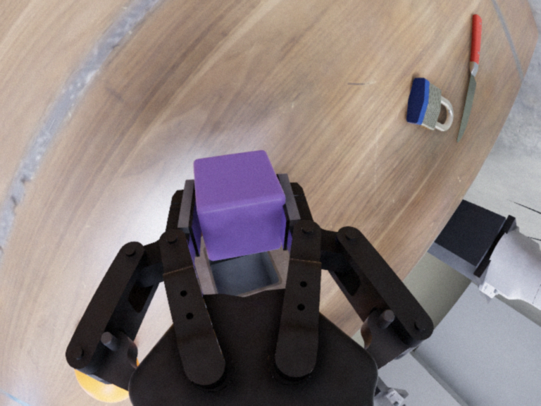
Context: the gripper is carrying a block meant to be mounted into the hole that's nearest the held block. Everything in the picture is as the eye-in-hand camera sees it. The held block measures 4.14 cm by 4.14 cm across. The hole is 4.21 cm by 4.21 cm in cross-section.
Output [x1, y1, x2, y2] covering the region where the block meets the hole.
[140, 140, 360, 360]
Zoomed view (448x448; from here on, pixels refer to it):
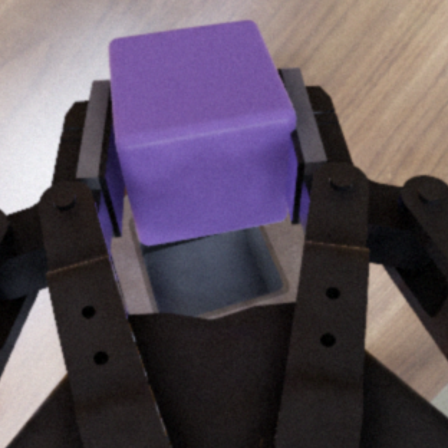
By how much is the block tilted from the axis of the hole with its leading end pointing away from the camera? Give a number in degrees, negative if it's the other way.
-3
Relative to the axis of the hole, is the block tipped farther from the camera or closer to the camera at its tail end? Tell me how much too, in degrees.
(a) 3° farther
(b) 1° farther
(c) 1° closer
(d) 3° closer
a
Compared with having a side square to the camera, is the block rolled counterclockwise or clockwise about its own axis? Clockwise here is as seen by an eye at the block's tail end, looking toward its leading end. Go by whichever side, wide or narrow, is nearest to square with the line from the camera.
counterclockwise
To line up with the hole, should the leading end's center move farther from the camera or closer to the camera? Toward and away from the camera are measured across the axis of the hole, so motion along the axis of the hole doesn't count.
closer
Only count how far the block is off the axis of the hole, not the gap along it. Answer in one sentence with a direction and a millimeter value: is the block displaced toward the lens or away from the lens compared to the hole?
It is displaced 4 mm away from the lens.
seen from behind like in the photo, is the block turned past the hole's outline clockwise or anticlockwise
clockwise
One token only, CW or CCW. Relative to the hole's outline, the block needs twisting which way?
CCW
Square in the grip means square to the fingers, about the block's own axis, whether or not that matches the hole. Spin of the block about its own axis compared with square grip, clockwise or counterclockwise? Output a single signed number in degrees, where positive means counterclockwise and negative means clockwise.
+7
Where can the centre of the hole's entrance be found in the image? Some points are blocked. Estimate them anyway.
[205, 254]
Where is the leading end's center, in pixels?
[202, 181]
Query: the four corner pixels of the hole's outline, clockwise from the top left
[132, 220], [243, 191], [285, 288], [162, 324]
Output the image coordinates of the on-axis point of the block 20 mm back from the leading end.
[198, 133]
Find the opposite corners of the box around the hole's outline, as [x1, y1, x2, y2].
[132, 191, 285, 324]
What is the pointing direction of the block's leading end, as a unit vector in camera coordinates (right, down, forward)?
[-0.03, 0.71, 0.70]
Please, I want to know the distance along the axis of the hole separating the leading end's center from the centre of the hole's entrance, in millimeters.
37
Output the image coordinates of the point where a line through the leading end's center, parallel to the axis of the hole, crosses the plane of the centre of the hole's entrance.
[206, 245]
